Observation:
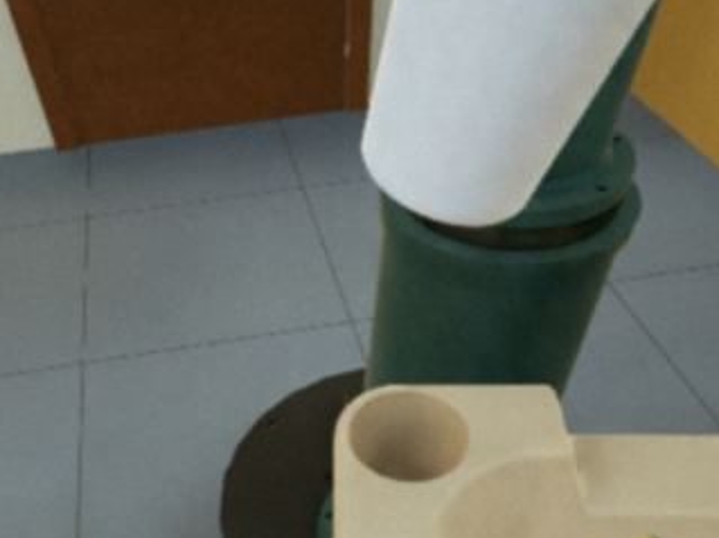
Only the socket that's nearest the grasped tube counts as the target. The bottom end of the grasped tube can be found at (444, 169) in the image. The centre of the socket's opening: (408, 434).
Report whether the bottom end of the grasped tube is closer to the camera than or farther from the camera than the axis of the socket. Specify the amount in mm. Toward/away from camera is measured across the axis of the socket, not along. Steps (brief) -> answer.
Bottom at (444, 169), socket at (408, 434)
Gap along the axis ≈ 35.6 mm
Pushed straight in, it lands at (403, 442)
Its miss has a component of 8.8 px closer to the camera
Scale that way ≈ 5.55 px/mm
Offset = 8.8 / 5.55 = 1.6 mm
Answer: closer, 1.6 mm
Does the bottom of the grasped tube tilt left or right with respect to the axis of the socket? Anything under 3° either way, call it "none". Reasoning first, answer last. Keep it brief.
Bottom at (444, 169)
10 mm back along its center line: (498, 38)
If it were straight, that would be at (465, 29)
The difference has a component of 34.2 px right
At about 14.08 px/mm, that's 34.2 / 14.08 = 2.4 mm
Its rear end leans asin(2.4 / 10) = 14° that way, so its bottom points left
Answer: left
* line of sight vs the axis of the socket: 43°
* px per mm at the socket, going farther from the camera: 5.5
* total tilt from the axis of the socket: 15°
